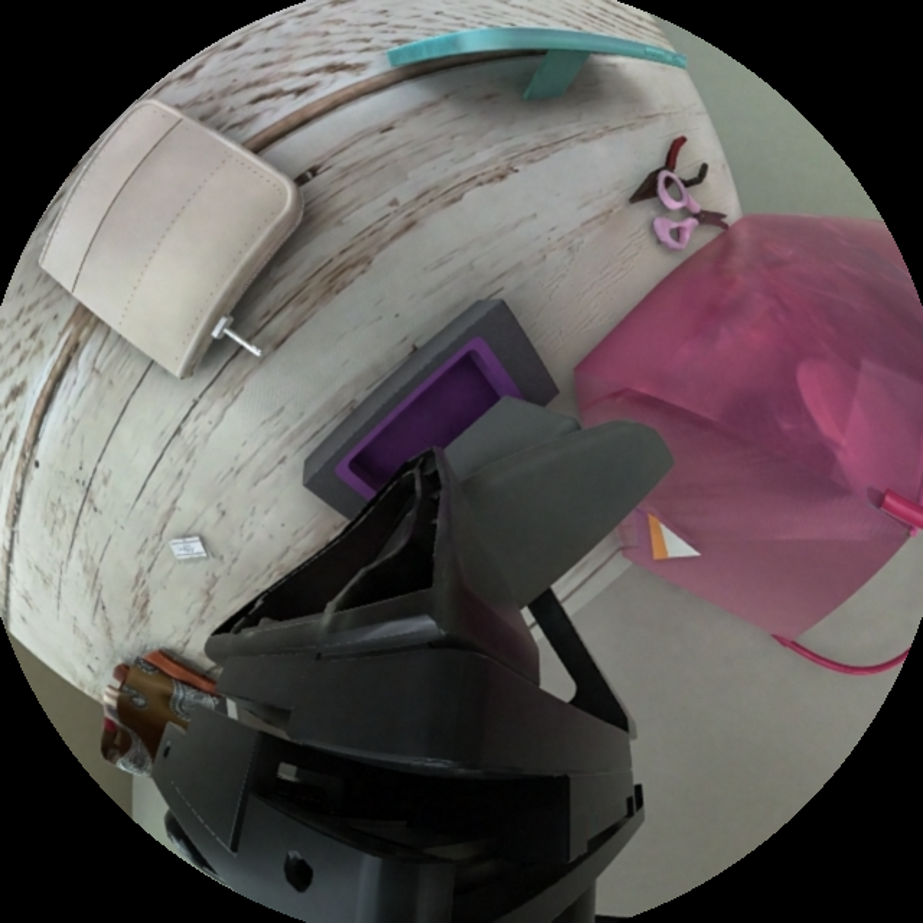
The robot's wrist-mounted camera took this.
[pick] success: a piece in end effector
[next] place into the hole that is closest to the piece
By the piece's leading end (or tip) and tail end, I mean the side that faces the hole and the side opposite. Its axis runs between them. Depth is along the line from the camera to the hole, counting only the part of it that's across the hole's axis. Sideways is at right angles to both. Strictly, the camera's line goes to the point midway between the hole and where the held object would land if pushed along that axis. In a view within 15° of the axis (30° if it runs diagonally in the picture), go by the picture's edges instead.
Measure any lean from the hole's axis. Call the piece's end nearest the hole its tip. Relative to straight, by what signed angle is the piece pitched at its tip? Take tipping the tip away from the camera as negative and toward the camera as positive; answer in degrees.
-7.4°
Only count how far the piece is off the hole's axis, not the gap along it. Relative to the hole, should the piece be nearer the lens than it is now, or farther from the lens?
Nearer
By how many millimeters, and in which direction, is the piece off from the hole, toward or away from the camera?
21.6 mm away from the camera
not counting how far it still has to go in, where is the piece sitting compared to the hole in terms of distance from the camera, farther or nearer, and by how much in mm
farther, 21.6 mm
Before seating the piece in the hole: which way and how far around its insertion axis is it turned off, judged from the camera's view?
clockwise 1.7°
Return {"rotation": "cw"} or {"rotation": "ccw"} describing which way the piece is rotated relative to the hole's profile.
{"rotation": "cw"}
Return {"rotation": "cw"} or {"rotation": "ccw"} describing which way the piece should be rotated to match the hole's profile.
{"rotation": "ccw"}
